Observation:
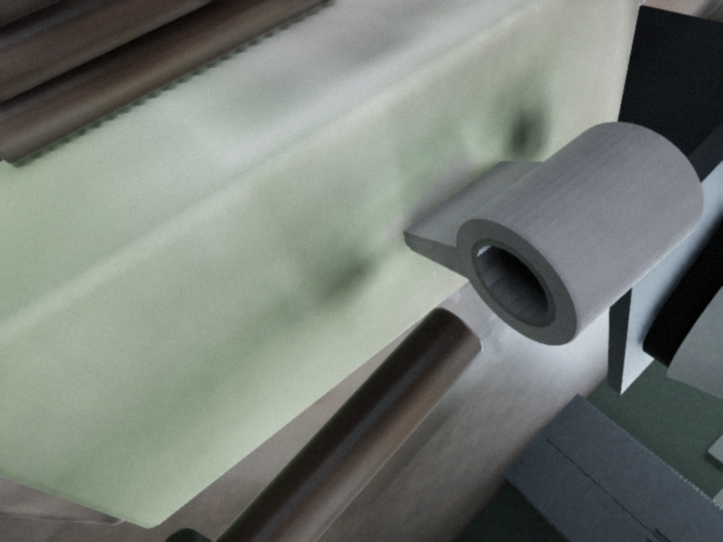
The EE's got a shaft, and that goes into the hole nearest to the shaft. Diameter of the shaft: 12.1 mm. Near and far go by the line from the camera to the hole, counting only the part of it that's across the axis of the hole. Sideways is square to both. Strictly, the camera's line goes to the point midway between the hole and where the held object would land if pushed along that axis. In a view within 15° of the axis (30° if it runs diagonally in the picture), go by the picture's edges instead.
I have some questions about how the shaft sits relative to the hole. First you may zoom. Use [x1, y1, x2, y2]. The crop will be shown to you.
[240, 100, 630, 490]
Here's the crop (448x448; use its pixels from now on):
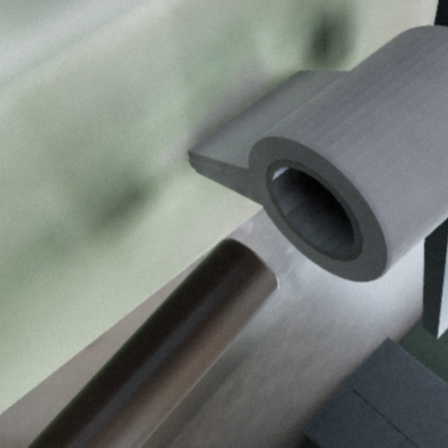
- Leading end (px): (252, 261)
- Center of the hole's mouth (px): (311, 211)
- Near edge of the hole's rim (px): (332, 193)
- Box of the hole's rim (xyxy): [272, 167, 353, 253]
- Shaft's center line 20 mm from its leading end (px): (168, 353)
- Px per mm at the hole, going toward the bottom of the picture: 6.0
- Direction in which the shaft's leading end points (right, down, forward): [0.69, -0.69, 0.22]
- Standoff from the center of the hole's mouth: 14.0 mm
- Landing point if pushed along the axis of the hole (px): (312, 212)
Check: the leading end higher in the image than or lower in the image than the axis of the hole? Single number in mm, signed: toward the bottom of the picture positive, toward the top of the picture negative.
0.3
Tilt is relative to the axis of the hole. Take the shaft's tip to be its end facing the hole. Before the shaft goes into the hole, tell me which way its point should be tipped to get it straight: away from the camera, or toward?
Away
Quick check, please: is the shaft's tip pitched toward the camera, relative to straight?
Yes
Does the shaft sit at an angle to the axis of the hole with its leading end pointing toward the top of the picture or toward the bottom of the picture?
Up
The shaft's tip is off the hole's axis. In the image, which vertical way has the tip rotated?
Up
